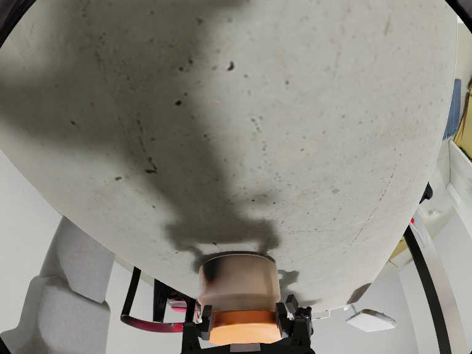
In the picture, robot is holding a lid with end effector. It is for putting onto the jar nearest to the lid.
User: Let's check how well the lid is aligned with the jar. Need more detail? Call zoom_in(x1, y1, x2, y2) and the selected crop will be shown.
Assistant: zoom_in(160, 214, 300, 354)
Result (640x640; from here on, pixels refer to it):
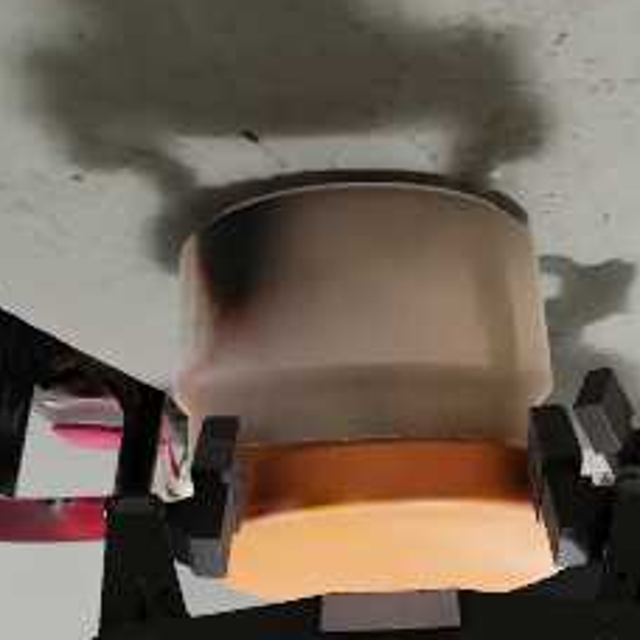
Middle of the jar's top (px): [365, 466]
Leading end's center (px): [391, 513]
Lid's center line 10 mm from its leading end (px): [393, 551]
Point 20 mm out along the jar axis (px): [367, 546]
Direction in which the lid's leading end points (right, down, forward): [-0.02, -0.52, 0.85]
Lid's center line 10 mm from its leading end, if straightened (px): [393, 553]
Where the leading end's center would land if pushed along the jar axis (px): [389, 465]
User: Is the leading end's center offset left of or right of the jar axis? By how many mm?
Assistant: Right, 5.7 mm
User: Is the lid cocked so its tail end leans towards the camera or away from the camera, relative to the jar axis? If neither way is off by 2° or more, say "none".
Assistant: Towards
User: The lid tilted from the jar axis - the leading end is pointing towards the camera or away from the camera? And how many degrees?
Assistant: Away, 13°
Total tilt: 13°
